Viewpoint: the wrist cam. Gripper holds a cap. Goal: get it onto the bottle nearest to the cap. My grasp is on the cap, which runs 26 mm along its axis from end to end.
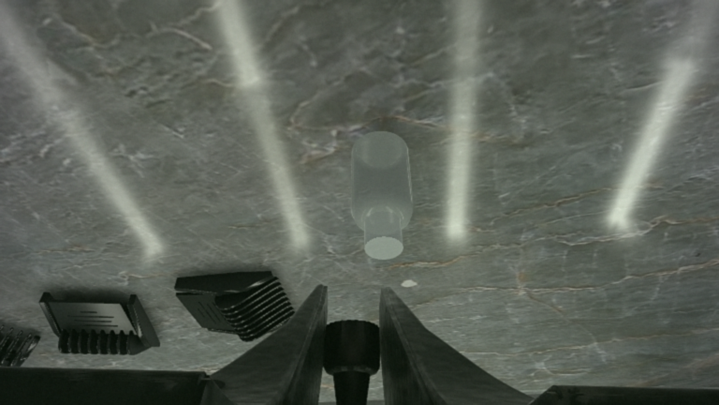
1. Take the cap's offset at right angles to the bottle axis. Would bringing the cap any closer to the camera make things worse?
No

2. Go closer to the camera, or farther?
Closer.

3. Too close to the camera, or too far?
Too far.

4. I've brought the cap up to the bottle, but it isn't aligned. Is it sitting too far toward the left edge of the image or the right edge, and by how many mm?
The left edge, 10 mm

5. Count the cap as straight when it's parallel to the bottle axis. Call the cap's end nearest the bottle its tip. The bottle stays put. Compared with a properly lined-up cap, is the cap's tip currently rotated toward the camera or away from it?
The tip is rotated 11.1° toward the camera.

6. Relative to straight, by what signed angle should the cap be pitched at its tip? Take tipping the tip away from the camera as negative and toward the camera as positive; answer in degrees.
-11.1°

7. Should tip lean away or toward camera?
away
